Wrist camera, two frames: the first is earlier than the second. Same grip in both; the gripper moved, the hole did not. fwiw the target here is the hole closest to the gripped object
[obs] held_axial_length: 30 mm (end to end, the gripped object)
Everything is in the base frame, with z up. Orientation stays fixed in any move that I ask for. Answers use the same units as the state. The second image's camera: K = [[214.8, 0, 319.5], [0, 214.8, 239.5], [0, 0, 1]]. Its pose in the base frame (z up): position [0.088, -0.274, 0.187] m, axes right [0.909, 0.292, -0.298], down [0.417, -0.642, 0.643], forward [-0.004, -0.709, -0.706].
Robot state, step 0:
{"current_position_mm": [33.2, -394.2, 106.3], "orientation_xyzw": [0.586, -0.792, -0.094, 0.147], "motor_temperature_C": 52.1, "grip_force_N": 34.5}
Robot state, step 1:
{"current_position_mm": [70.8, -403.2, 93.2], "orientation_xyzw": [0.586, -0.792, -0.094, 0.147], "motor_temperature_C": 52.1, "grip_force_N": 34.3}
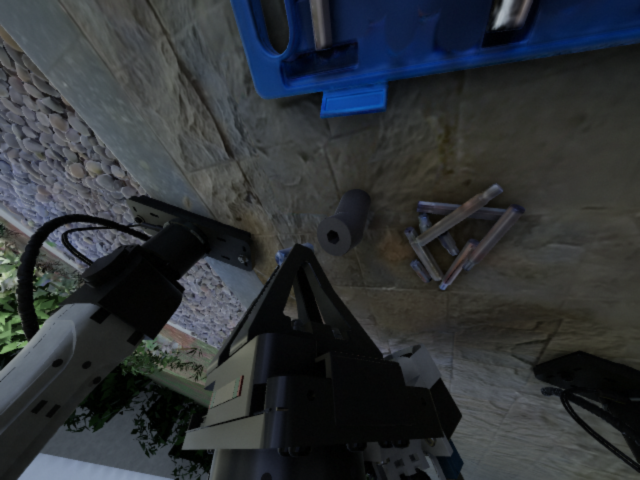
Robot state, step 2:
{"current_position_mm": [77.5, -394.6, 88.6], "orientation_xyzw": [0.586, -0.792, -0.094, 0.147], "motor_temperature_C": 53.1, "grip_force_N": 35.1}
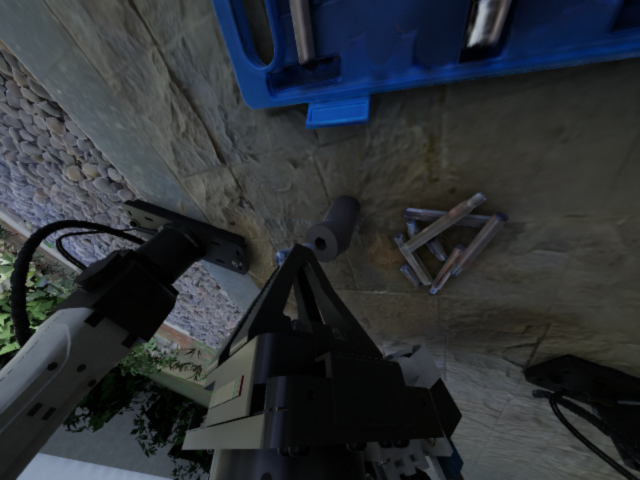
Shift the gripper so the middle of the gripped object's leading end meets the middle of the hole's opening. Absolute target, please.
[83.5, -397.3, 76.2]

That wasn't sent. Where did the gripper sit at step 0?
[33.2, -394.2, 106.3]

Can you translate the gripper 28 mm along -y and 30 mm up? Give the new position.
[77.5, -422.6, 118.6]
